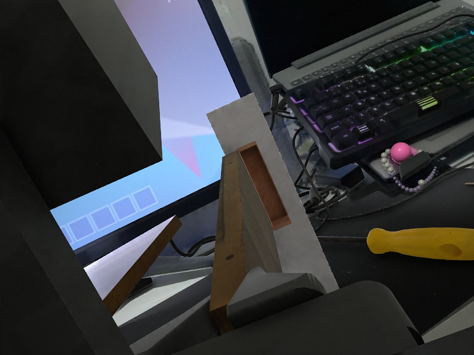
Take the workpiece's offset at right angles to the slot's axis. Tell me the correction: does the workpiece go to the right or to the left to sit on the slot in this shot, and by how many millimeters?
To the right, 14 millimeters
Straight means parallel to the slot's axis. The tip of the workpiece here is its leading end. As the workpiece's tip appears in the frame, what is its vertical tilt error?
Tip tilted up
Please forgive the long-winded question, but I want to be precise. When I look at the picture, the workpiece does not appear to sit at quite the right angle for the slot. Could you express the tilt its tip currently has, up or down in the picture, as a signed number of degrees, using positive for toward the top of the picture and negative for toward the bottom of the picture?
+5.6°
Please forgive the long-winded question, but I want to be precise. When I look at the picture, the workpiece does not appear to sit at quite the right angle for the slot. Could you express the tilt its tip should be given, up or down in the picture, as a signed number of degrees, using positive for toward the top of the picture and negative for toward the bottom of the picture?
-5.6°
